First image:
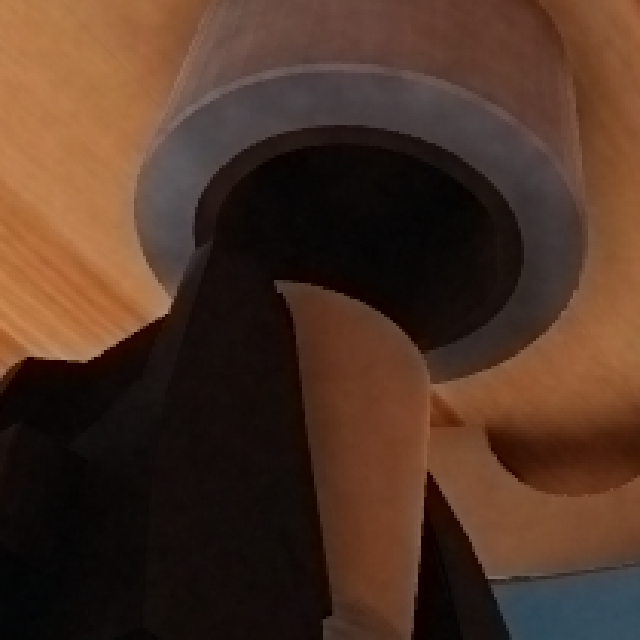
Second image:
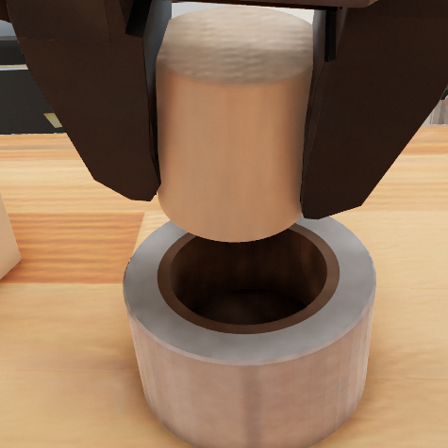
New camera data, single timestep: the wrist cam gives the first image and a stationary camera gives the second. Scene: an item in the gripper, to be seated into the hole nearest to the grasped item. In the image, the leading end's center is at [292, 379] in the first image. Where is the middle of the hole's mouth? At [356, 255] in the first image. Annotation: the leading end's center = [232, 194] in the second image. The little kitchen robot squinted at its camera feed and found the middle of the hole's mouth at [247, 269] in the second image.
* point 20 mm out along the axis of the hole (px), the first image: [331, 414]
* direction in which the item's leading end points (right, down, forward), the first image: [0.16, -0.59, 0.79]
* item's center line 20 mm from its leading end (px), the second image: [235, 100]
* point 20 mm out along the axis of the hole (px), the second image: [242, 180]
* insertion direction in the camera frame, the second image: [0.08, 0.76, 0.64]
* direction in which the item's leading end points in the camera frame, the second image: [0.01, 0.72, 0.69]
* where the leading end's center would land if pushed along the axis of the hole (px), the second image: [235, 242]
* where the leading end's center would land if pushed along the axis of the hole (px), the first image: [309, 294]

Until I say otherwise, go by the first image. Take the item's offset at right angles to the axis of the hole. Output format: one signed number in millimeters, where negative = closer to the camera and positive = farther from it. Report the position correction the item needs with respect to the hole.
-7.5

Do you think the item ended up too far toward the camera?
No

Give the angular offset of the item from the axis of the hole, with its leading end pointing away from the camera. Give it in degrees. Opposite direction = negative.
5.7

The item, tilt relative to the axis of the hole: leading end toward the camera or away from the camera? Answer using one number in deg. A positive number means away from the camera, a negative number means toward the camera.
5.7

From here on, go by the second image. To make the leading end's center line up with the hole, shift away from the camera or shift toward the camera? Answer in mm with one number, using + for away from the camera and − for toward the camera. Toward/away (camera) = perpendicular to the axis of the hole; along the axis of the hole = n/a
-8.4

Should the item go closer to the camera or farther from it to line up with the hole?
Closer
